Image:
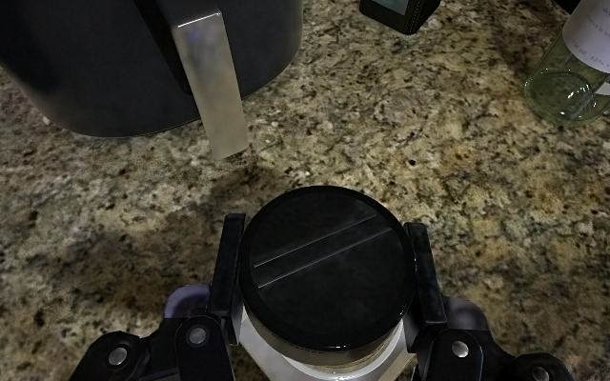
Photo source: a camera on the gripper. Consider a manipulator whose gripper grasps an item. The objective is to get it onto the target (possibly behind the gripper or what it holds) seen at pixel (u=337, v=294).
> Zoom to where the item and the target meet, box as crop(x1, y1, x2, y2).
crop(140, 101, 420, 381)
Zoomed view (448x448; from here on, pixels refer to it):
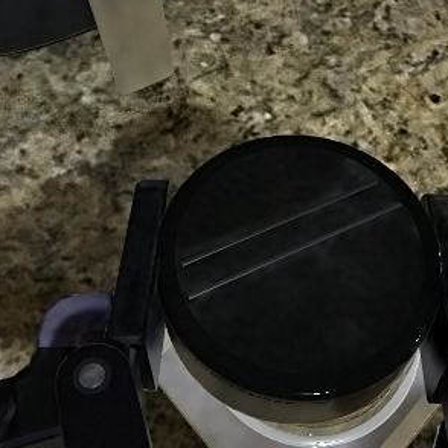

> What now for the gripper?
Tilt the item's back end 7° toward the bottom of the picture, pivoting on its leading end. Move the item 6.0 mm to the right and 1.2 mm toward the bottom of the picture. Then guide it straight on.
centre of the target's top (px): (315, 309)
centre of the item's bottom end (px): (292, 289)
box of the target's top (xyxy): [209, 210, 422, 424]
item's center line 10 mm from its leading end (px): (295, 269)
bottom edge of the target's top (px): (320, 425)
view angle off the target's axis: 15°
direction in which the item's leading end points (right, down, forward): [-0.03, 0.58, 0.81]
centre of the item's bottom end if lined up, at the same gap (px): (320, 294)
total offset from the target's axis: 6.2 mm
